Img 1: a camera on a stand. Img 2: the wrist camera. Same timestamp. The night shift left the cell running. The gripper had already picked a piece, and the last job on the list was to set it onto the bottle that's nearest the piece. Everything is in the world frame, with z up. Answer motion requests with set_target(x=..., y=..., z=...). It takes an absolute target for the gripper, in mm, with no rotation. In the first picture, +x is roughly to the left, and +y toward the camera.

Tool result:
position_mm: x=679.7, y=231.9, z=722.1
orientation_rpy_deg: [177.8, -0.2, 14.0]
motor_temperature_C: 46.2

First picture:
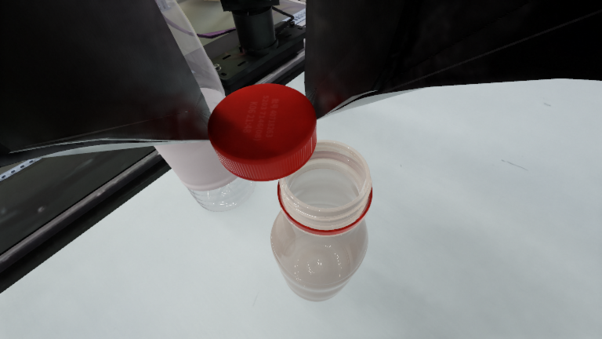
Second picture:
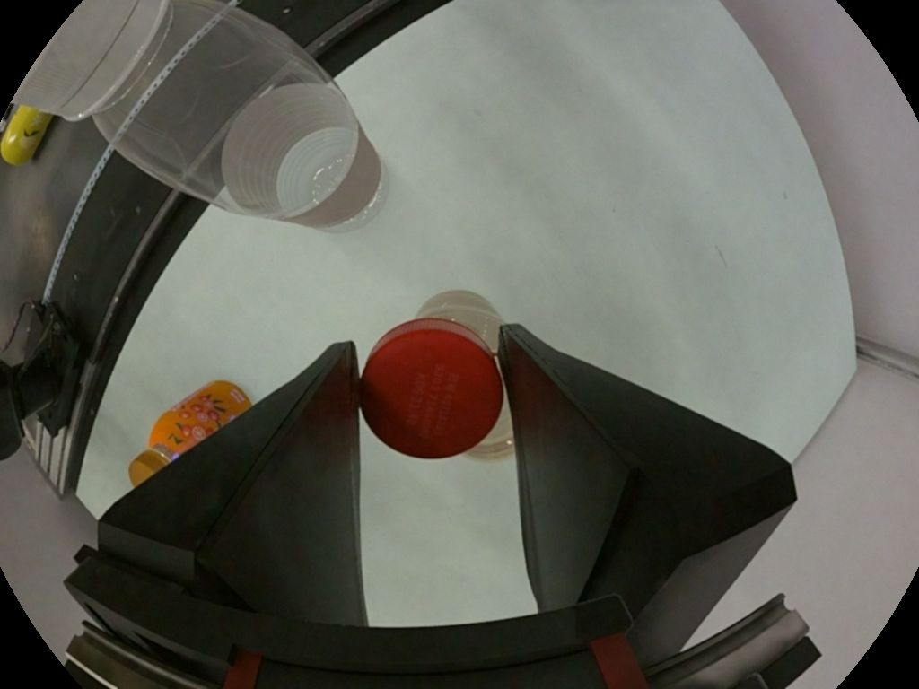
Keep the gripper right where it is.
set_target(x=679.7, y=231.9, z=722.1)
